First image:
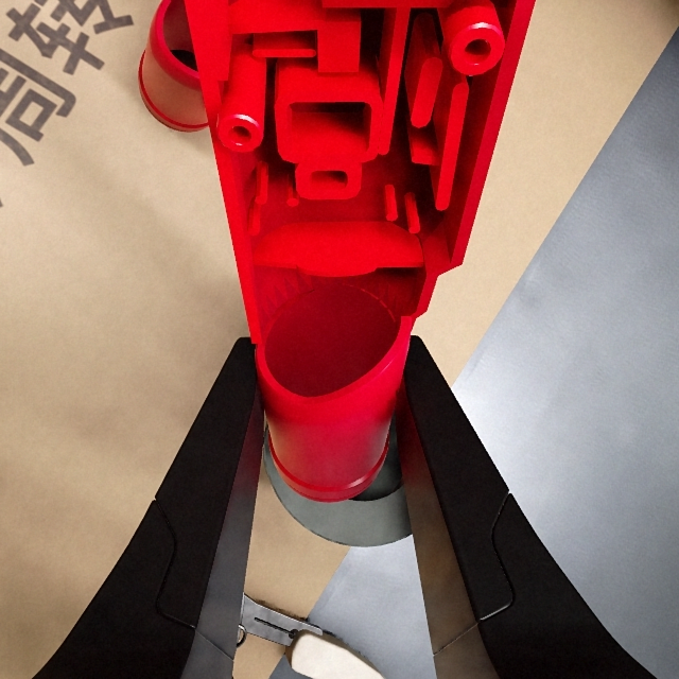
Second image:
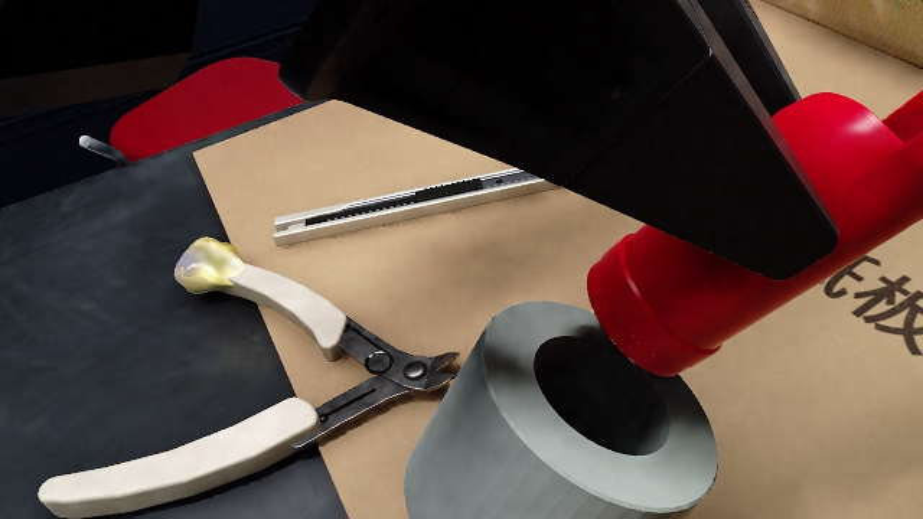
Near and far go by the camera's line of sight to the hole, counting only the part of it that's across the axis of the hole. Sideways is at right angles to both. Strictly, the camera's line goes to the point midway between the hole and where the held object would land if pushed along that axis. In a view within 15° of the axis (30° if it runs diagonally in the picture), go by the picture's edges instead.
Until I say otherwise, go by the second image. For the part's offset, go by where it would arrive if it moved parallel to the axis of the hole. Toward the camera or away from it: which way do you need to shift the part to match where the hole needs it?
Toward
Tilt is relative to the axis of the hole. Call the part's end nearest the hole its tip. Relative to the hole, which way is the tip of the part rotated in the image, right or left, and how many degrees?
Left, 15 degrees
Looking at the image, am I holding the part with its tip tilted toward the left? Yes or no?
Yes
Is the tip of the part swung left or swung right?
It's swung left.
